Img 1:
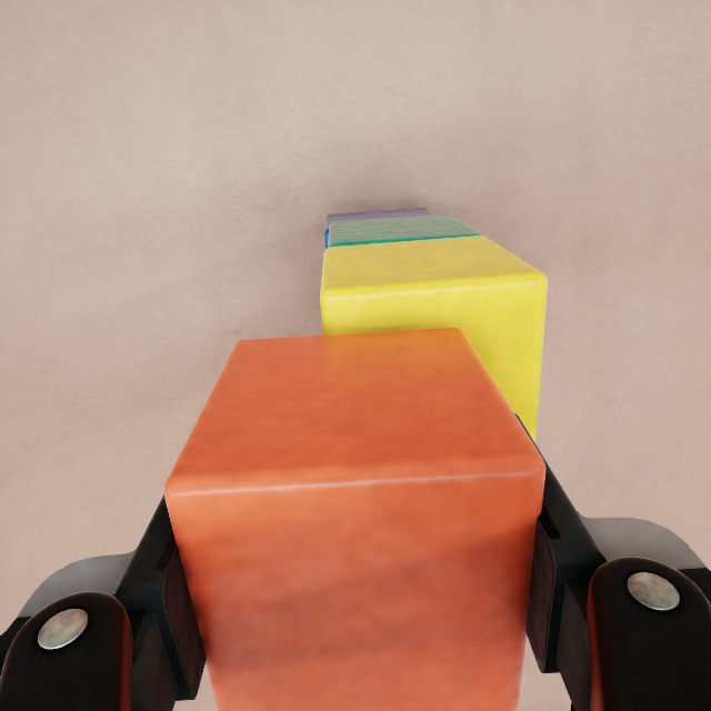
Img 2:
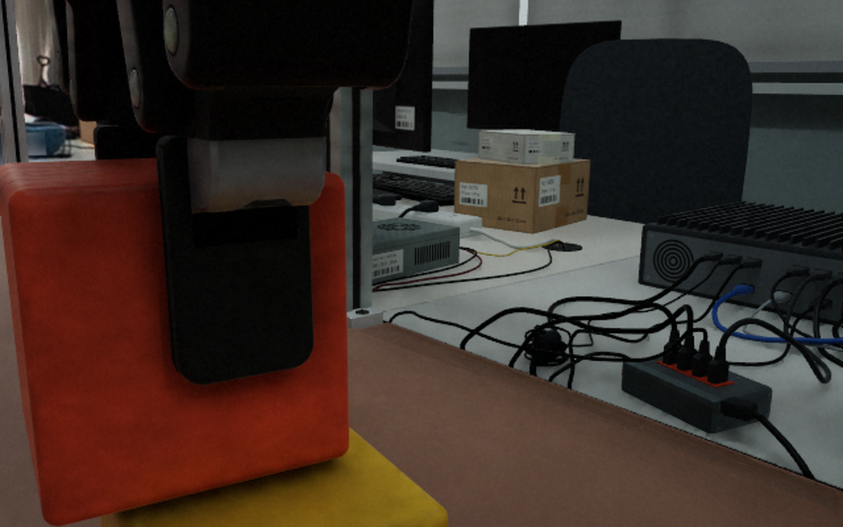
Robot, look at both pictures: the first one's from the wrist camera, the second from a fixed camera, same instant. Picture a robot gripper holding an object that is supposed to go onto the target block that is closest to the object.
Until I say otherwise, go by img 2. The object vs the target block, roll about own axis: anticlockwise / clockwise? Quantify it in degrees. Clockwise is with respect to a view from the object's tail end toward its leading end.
Clockwise, 1 degree

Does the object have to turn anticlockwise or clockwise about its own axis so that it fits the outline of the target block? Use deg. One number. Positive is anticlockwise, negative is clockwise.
1

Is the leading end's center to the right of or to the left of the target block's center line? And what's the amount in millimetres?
Left, 14.6 mm

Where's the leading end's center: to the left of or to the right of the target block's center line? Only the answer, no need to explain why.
Left

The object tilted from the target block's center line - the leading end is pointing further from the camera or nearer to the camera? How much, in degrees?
0 degrees

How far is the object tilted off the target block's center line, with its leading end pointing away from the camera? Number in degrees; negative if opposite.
0

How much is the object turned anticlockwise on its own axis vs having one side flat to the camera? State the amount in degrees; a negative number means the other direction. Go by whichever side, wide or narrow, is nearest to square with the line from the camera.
11

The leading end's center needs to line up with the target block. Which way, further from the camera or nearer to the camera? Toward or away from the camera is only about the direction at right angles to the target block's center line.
Nearer

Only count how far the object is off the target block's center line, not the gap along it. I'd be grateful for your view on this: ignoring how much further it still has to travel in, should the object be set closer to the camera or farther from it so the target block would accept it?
closer

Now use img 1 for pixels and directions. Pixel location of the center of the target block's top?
(436, 384)

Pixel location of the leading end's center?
(354, 430)

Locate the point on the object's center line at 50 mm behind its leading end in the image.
(363, 608)

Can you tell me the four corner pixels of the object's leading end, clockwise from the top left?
(234, 337), (462, 324), (456, 509), (262, 520)

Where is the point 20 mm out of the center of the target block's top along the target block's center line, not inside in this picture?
(454, 428)

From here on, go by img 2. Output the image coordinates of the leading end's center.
(178, 436)

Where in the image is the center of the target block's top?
(262, 477)

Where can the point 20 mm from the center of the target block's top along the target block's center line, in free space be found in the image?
(258, 371)

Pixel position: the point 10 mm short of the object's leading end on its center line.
(175, 388)

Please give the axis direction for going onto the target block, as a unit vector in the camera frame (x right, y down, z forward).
[-0.02, 0.98, 0.22]

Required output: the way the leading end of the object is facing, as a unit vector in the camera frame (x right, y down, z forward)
[0.00, 0.98, 0.21]

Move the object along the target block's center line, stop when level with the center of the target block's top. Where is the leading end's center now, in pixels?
(179, 445)

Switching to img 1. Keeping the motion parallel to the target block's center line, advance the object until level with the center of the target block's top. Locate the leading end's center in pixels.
(354, 426)

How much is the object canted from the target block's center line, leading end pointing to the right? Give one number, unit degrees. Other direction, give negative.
1

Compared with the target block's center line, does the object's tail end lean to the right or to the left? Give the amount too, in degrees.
Left, 1 degree
